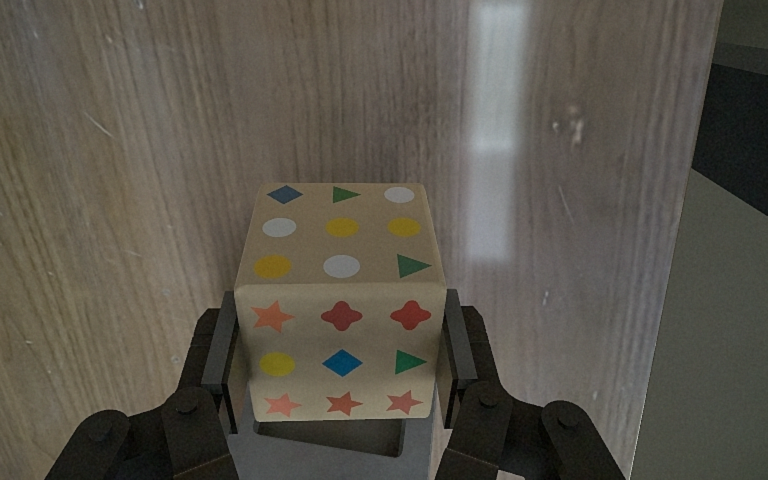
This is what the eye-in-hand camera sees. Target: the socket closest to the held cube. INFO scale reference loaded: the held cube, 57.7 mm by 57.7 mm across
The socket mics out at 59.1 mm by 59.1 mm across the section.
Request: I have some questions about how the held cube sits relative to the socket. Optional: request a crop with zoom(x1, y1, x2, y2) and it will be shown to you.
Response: zoom(170, 100, 550, 480)
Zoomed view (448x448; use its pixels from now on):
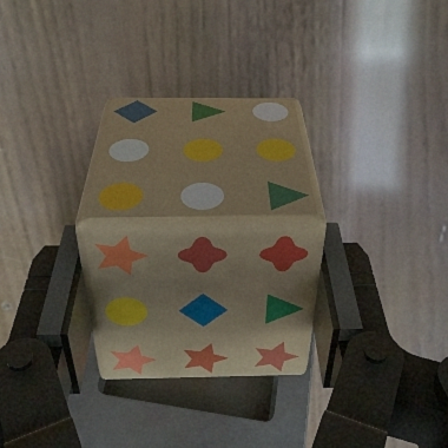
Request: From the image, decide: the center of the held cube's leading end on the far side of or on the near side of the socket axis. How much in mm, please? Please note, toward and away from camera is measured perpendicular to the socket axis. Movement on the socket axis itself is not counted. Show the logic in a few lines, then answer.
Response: Leading end at (204, 301), socket at (200, 321)
Gap along the axis ≈ 28.7 mm
Pushed straight in, it lands at (201, 329)
Its miss has a component of 8.1 px to the near side
Scale that way ≈ 2.81 px/mm
Offset = 8.1 / 2.81 = 2.9 mm
Answer: 2.9 mm to the near side
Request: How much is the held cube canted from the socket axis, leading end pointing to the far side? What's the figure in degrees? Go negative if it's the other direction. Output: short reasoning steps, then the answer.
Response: If it were straight, the held cube would be seen about 19° from end-on
It's seen about 42° from end-on
Its back end leans 42 - 19 = 23° to the far side, so its leading end points to the near side
Answer: -23
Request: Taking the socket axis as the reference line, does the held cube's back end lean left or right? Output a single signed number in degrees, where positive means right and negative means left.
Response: -5
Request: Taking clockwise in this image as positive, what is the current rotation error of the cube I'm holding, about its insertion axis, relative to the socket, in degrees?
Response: -10°
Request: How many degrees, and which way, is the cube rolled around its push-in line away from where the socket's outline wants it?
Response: 10° counterclockwise.
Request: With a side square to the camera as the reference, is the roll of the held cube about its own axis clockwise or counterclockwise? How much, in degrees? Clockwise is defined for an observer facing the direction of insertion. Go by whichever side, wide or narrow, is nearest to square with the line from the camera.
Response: 1° clockwise
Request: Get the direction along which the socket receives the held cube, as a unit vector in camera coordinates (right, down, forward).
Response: [-0.10, 0.51, 0.85]
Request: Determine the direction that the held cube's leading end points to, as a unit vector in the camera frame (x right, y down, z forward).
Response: [-0.04, 0.81, 0.59]
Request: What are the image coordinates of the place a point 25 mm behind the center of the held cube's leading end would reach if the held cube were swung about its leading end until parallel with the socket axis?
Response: (208, 272)
